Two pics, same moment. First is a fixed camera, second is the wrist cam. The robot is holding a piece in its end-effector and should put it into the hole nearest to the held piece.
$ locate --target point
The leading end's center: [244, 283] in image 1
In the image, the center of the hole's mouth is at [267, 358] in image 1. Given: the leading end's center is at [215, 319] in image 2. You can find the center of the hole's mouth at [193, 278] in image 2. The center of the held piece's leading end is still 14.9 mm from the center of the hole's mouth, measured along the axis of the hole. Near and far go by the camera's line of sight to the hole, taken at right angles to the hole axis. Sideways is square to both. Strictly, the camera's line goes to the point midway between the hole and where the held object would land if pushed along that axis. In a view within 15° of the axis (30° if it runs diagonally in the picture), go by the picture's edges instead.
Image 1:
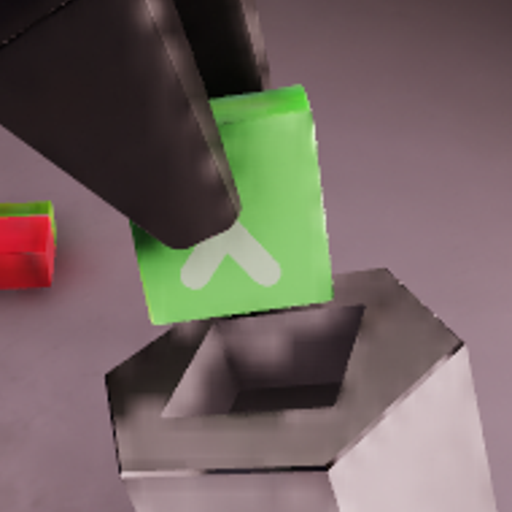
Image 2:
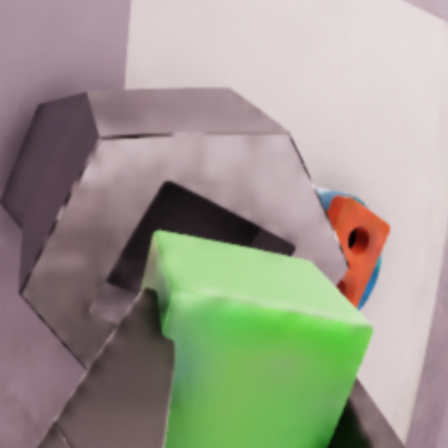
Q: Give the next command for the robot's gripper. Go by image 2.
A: Tilt the piece's rear end 10° to the far side, pivoting on its leading end. Roll it 17° clockwise, as seen from its rear end. Then push it straight in.
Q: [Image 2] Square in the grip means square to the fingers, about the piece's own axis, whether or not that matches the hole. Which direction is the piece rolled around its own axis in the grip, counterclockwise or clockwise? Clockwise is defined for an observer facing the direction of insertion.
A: counterclockwise
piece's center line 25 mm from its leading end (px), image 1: [218, 124]
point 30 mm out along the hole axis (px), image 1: [213, 196]
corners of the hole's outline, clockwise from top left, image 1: [214, 321], [366, 303], [334, 407], [159, 418]
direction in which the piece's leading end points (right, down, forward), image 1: [0.16, 0.90, 0.41]
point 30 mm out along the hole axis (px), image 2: [235, 374]
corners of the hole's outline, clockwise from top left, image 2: [165, 178], [298, 247], [216, 361], [87, 312]
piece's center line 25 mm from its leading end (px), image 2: [247, 395]
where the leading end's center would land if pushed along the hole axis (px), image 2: [196, 277]
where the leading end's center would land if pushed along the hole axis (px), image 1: [269, 359]
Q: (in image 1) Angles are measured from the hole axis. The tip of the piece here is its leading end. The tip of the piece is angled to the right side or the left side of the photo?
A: It is angled to the left side.
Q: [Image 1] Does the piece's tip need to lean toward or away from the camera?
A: It needs to lean away from the camera.
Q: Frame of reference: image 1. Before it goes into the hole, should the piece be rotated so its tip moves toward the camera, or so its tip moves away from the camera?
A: It should be rotated so its tip moves away from the camera.
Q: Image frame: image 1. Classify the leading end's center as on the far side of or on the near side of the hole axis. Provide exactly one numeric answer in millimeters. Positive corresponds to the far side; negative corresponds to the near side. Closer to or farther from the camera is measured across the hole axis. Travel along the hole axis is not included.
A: -0.5
